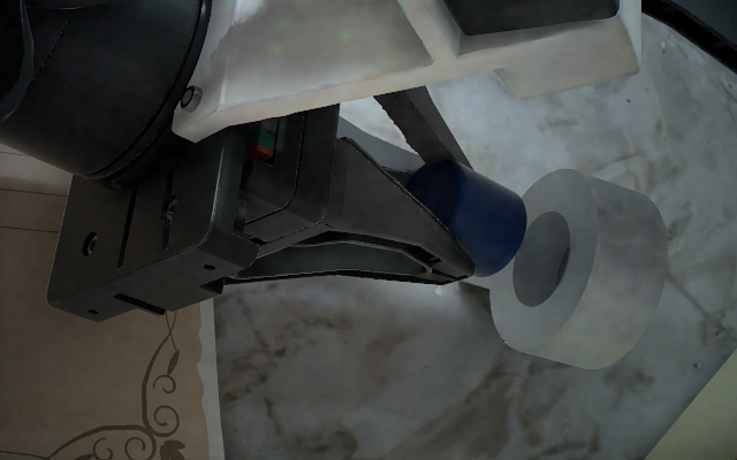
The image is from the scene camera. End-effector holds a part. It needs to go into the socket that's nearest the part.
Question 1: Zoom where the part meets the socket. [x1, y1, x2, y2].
[340, 70, 610, 340]
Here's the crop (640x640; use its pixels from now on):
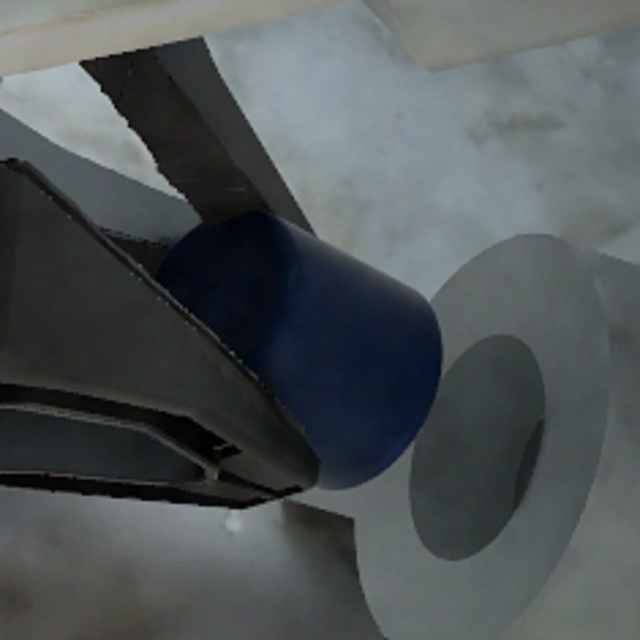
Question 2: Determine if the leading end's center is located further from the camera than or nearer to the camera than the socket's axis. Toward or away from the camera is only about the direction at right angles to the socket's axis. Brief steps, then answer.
Leading end at (359, 386), socket at (475, 446)
Gap along the axis ≈ 14.5 mm
Pushed straight in, it lands at (461, 418)
Its miss has a component of 21.1 px further from the camera
Scale that way ≈ 4.39 px/mm
Offset = 21.1 / 4.39 = 4.8 mm
=> Further
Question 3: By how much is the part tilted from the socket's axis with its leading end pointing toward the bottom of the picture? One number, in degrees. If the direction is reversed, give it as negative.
+7
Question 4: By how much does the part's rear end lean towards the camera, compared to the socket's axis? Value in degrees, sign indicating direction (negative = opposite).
+13
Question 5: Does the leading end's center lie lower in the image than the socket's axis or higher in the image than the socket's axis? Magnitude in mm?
Higher, 2.8 mm
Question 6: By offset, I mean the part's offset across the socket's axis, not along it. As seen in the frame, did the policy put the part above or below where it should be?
Above
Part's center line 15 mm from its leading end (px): (270, 341)
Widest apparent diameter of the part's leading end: 223 px
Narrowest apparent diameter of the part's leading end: 146 px
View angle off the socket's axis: 59°
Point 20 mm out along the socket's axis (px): (330, 402)
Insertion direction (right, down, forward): [0.88, 0.26, 0.39]
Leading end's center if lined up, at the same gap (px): (371, 415)
